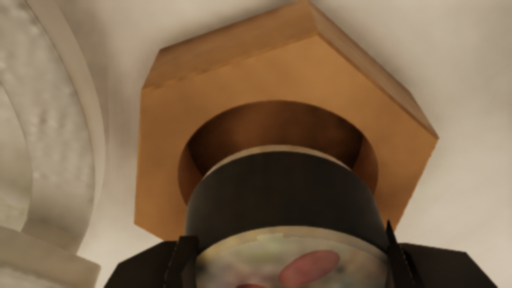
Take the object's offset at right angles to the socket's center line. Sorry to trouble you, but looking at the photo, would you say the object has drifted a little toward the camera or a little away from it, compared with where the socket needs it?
away

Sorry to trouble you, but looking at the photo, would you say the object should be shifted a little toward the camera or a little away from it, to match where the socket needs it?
toward

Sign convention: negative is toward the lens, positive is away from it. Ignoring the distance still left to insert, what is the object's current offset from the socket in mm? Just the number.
3.3

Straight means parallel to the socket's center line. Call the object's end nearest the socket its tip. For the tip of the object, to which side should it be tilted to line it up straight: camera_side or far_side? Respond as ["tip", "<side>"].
["tip", "far_side"]
